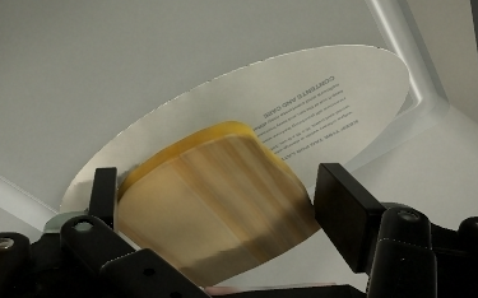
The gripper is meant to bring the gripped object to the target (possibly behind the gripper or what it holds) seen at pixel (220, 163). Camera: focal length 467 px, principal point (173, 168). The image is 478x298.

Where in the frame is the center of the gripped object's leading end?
(214, 205)

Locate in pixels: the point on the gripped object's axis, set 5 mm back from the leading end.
(216, 214)

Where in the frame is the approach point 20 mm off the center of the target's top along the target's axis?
(229, 200)

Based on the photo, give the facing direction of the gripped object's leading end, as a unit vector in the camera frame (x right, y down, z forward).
[-0.08, -0.65, 0.75]

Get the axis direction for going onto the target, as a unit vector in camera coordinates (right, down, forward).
[-0.08, -0.66, 0.75]

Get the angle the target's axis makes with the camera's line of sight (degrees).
42 degrees

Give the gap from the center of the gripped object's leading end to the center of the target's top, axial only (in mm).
15.0 mm

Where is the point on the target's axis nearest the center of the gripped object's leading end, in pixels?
(226, 190)

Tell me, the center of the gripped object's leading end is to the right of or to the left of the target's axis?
Left

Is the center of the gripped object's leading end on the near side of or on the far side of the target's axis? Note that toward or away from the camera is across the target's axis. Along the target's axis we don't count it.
Far side
